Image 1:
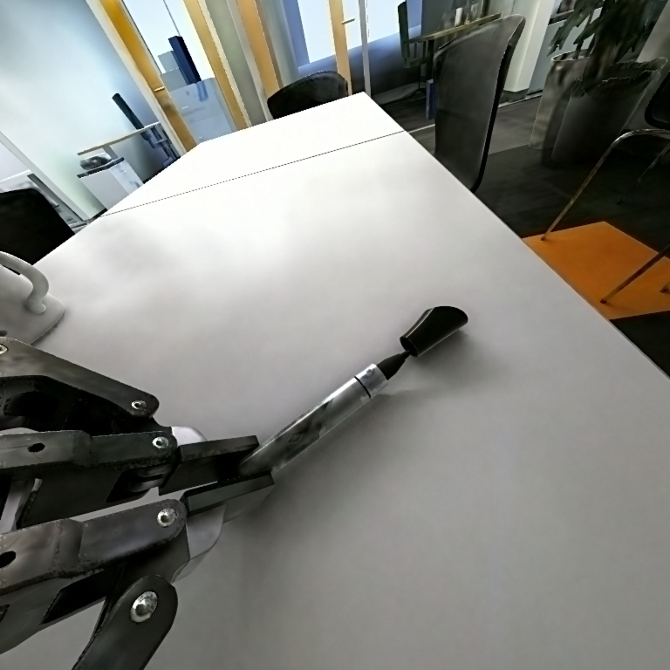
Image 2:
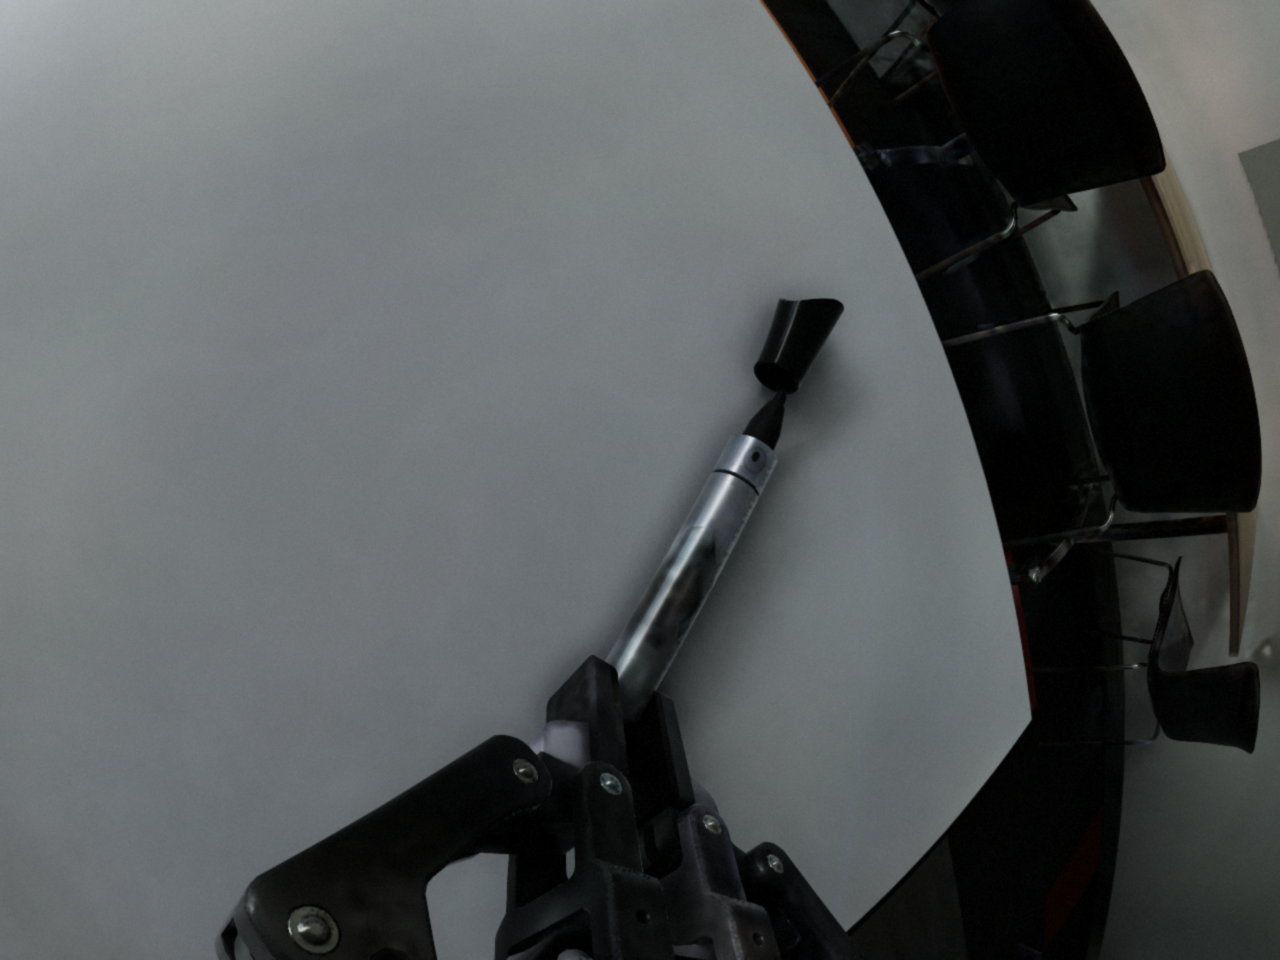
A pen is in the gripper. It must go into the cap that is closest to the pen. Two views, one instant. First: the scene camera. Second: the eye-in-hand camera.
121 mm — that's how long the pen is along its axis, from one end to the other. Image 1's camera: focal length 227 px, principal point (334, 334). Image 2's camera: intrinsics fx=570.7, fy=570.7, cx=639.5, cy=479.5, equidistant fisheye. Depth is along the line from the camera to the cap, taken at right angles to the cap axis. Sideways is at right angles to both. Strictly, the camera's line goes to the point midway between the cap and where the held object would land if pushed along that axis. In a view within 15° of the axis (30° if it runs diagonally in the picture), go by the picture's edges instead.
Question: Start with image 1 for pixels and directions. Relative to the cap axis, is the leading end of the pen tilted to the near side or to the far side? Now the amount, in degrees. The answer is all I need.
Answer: Far side, 1 degree
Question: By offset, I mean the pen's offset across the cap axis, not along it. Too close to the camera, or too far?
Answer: Too close.
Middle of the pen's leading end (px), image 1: (410, 351)
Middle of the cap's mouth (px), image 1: (408, 346)
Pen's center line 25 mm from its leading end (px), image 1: (377, 375)
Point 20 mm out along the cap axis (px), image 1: (383, 365)
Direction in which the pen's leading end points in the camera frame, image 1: [0.81, -0.55, 0.21]
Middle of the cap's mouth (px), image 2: (775, 377)
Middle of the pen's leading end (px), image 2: (784, 389)
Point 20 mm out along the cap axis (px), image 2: (749, 426)
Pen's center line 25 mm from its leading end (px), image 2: (751, 453)
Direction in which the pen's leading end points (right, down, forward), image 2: [0.49, -0.82, 0.31]
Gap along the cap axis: 2.7 mm
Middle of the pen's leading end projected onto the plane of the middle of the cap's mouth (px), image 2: (787, 383)
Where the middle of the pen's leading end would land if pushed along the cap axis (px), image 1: (413, 348)
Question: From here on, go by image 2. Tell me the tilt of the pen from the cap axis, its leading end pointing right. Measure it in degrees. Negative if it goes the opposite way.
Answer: -1
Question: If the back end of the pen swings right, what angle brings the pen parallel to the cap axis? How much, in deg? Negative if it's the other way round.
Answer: -1
